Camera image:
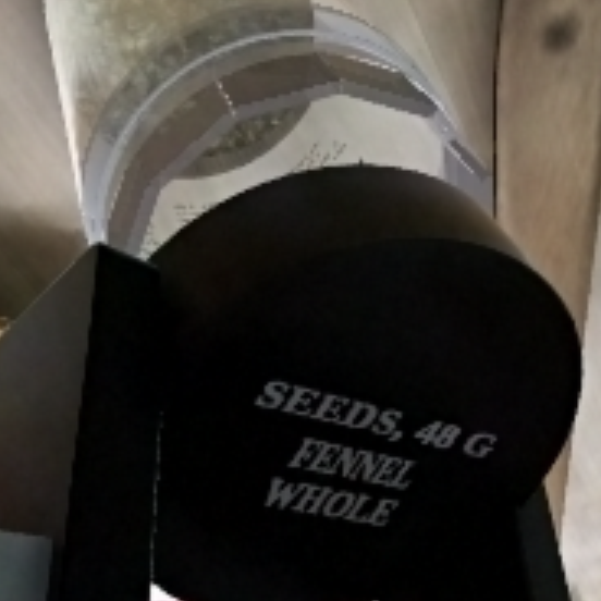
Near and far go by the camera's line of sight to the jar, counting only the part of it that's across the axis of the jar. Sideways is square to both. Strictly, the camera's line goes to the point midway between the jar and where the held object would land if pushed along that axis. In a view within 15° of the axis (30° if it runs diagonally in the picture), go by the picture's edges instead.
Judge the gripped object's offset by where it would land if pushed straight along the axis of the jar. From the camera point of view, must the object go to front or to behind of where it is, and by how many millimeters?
To front, 7 mm

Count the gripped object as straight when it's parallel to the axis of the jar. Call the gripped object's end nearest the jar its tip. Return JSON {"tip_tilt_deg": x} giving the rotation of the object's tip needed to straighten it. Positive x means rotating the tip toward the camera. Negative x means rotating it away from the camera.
{"tip_tilt_deg": -3}

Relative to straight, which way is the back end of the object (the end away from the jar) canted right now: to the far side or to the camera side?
Far side

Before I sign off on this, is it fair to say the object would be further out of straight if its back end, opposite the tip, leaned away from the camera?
Yes

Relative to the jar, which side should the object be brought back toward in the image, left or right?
Right
